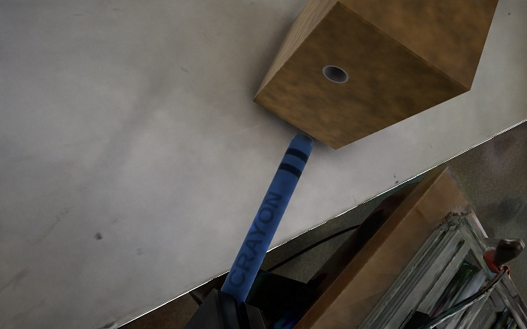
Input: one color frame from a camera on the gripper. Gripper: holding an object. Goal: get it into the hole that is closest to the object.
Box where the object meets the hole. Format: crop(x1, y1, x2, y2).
crop(180, 0, 430, 250)
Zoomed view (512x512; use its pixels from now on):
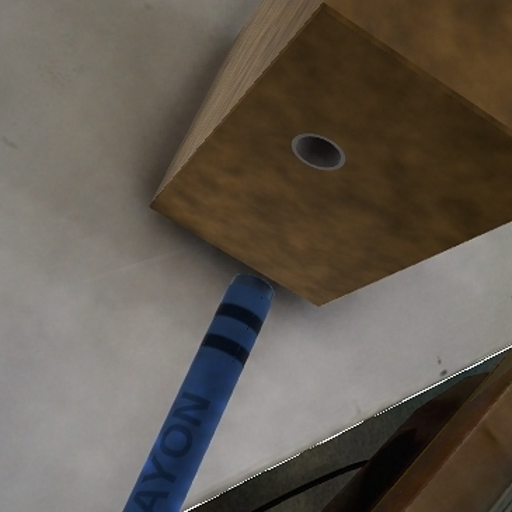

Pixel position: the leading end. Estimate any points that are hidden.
(255, 283)

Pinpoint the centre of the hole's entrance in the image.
(318, 152)

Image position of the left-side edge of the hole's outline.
(296, 142)

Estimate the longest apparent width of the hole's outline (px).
47 px

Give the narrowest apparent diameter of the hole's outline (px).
27 px

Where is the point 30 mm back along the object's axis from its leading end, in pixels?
(181, 445)

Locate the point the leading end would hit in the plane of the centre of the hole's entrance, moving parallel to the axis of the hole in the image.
(321, 135)

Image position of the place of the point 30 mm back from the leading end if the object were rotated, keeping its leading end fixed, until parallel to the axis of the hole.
(181, 445)

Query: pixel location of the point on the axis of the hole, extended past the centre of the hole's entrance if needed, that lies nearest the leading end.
(253, 296)

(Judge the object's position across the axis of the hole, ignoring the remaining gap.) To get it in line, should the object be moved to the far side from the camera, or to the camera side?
To the far side from the camera, 5.2 mm.

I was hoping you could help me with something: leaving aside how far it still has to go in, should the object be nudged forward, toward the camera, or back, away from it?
back
